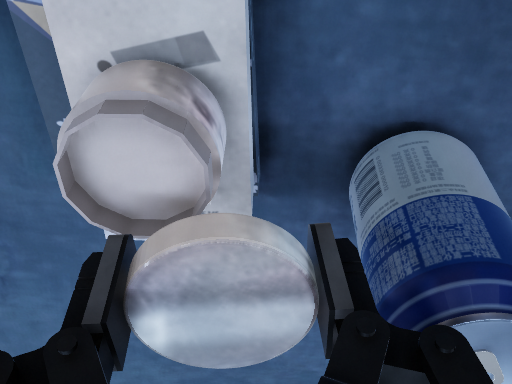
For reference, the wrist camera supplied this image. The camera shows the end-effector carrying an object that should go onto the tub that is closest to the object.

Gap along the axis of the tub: 22.8 mm

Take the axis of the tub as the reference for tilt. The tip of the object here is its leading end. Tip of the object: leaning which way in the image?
Left
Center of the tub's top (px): [132, 182]
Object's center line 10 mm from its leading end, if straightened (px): [219, 306]

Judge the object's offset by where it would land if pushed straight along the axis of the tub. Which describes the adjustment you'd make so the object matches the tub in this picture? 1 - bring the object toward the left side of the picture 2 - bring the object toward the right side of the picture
1

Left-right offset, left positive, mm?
-35.6 mm
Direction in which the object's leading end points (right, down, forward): [-0.04, -0.61, 0.79]
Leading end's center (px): [222, 281]
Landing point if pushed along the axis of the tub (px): [228, 234]
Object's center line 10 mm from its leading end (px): [222, 306]

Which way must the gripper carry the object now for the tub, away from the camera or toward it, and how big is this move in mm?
Toward the camera, 12.5 mm.
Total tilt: 5°
